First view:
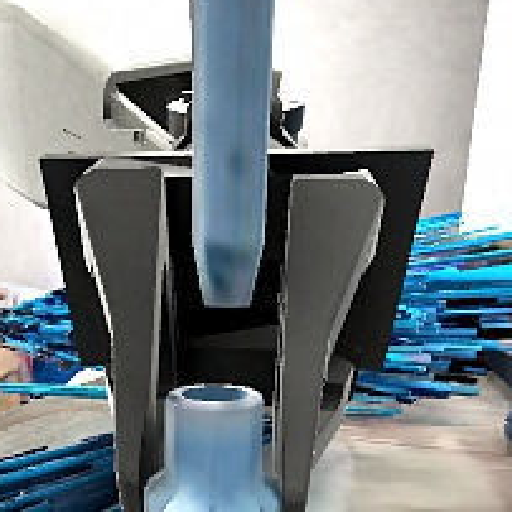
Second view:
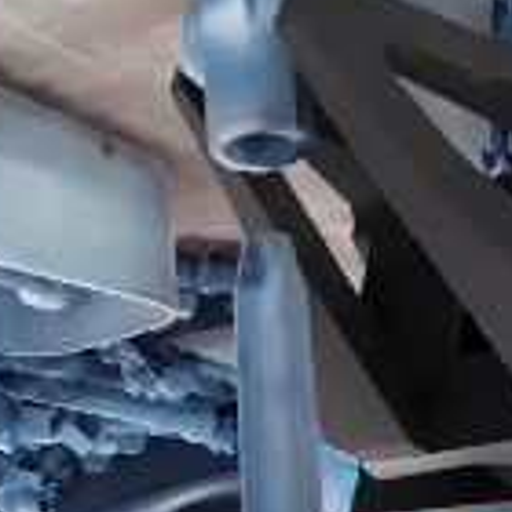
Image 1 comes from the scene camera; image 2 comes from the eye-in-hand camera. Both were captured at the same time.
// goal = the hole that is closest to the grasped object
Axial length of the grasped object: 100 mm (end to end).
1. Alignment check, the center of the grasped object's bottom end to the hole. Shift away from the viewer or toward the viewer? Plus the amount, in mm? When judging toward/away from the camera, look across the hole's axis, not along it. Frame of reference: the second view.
toward, 2 mm
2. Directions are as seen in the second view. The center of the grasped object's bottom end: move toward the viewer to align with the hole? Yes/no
yes
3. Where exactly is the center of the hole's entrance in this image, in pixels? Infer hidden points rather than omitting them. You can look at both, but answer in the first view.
[214, 394]
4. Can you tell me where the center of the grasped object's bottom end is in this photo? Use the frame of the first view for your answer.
[226, 305]
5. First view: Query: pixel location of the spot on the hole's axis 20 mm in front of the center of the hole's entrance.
[215, 257]
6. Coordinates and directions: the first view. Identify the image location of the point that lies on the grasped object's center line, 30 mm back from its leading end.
[232, 76]
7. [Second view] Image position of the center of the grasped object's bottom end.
[266, 239]
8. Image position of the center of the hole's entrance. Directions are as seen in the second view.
[260, 149]
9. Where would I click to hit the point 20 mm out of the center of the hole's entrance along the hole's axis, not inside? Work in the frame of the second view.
[268, 279]
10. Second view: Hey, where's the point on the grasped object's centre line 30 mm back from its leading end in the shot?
[279, 449]
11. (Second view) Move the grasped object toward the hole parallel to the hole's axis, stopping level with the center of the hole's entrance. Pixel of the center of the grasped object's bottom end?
[261, 157]
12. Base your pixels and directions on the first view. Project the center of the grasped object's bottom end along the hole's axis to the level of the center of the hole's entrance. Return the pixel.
[225, 391]
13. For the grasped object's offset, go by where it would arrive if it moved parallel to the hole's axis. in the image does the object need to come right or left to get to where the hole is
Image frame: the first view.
left
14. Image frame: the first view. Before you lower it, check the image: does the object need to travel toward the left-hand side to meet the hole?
Yes
